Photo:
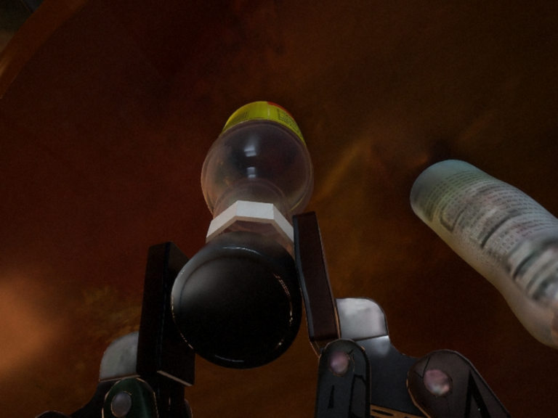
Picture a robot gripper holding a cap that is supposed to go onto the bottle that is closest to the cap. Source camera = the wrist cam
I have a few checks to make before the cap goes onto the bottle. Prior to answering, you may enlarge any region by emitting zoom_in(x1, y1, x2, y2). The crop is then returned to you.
zoom_in(170, 150, 380, 360)
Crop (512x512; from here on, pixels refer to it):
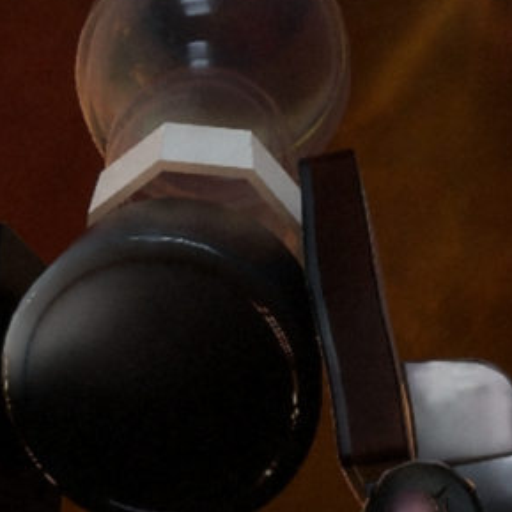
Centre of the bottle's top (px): (194, 265)
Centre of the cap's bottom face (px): (182, 330)
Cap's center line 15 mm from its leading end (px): (161, 381)
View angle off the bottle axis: 28°
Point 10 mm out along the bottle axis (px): (190, 304)
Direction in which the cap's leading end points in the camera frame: [0.07, -0.20, 0.98]
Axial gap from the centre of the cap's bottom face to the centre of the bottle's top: 4.7 mm
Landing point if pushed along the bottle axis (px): (184, 311)
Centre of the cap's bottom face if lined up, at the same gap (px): (192, 283)
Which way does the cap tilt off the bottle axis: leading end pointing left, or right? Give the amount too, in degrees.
Right, 7°
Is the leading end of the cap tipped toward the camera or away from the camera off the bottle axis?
Away
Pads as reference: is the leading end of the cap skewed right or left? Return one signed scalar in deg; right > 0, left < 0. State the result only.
-1
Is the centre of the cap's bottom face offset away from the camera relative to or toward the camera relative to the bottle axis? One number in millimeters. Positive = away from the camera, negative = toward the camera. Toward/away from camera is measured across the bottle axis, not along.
6.7
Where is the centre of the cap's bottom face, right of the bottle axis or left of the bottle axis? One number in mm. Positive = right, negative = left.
-0.8
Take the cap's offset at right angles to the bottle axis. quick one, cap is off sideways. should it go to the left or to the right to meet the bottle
to the right
